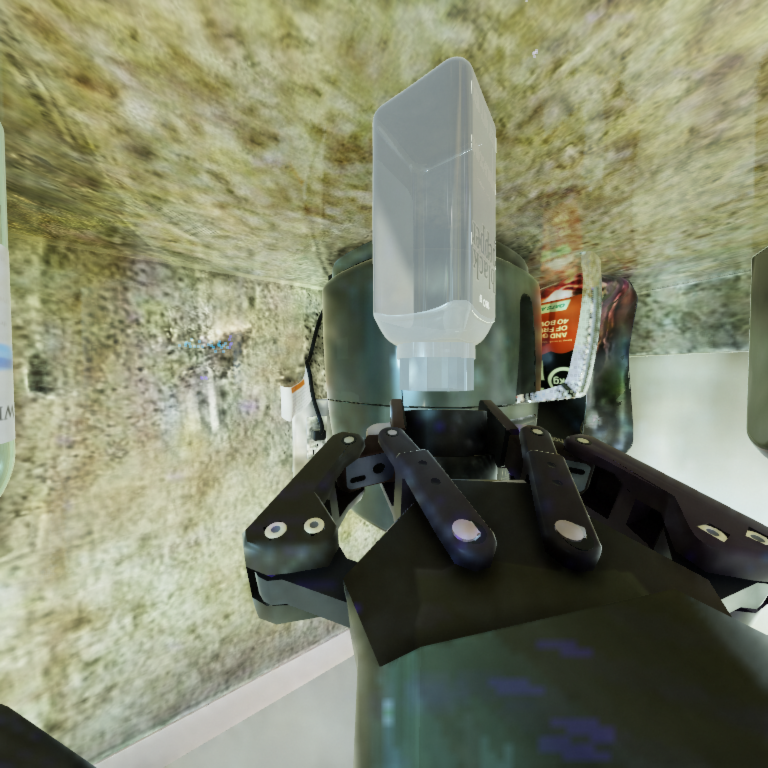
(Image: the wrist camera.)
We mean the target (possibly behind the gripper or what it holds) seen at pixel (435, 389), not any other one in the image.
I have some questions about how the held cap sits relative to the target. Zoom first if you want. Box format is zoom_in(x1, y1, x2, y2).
zoom_in(360, 320, 530, 490)
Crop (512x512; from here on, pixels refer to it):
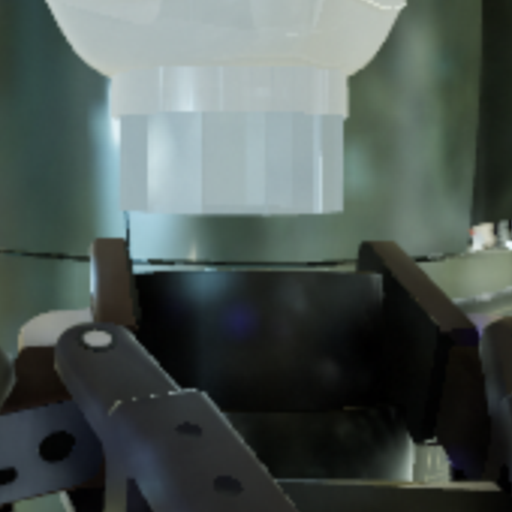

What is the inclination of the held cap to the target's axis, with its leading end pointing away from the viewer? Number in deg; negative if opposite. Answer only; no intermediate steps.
9.9

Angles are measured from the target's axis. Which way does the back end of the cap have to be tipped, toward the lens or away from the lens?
Away from the lens

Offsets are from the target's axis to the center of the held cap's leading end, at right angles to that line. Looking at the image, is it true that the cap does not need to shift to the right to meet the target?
Yes

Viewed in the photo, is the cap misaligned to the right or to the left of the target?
Right
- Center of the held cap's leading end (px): [249, 274]
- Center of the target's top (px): [227, 209]
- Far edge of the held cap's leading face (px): [248, 280]
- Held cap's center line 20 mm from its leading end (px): [252, 383]
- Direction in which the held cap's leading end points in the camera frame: [0.00, -0.99, 0.15]
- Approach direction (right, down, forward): [0.00, -1.00, -0.03]
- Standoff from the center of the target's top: 0.0121 m
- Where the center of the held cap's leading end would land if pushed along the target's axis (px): [249, 209]
